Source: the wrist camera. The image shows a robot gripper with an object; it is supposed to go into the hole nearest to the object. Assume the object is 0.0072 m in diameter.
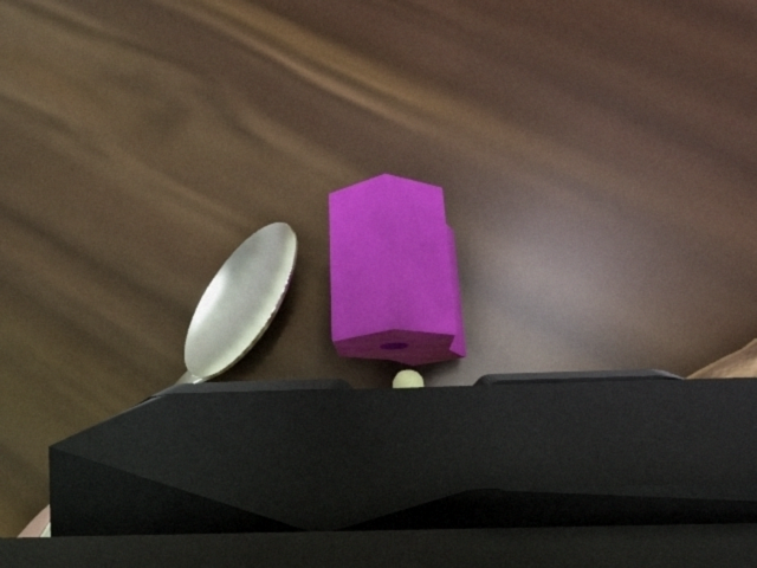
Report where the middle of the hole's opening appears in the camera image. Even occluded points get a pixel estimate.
(394, 346)

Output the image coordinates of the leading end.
(407, 374)

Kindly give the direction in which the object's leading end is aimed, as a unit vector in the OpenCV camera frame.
[0.00, -0.76, 0.65]

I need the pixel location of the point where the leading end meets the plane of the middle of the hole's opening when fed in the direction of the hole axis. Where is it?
(405, 337)

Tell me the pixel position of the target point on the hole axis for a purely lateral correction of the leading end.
(396, 380)

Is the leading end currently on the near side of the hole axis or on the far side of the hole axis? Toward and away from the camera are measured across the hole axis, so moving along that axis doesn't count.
near side

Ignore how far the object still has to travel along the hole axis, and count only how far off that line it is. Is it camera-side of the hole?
Yes.

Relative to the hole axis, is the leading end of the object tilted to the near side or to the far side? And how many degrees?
21 degrees to the far side

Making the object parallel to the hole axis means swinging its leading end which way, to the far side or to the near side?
near side
